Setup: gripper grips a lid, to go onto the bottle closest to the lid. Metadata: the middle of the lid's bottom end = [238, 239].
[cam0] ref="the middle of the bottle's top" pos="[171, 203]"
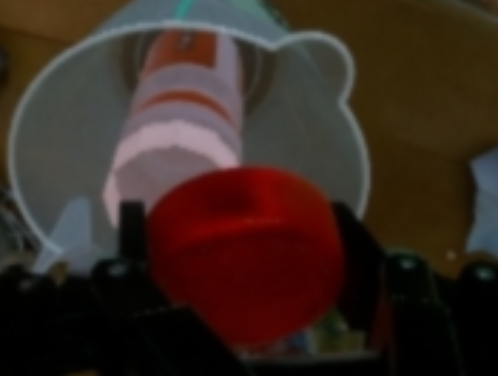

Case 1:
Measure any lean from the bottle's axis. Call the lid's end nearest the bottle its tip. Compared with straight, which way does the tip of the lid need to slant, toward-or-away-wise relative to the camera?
Away from the camera
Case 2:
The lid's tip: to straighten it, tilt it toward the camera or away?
Away, by 9°.
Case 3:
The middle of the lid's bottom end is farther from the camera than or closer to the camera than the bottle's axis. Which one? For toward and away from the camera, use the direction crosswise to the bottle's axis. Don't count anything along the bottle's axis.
Closer
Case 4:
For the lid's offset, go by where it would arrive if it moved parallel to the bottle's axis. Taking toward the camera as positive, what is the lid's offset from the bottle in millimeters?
16.1 mm
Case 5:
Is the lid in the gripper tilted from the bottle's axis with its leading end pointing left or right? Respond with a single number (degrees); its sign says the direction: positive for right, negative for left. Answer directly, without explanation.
-6
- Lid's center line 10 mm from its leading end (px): [242, 266]
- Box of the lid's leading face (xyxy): [140, 165, 333, 296]
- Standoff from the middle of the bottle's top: 36.7 mm
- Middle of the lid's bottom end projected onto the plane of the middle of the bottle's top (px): [237, 168]
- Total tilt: 11 degrees
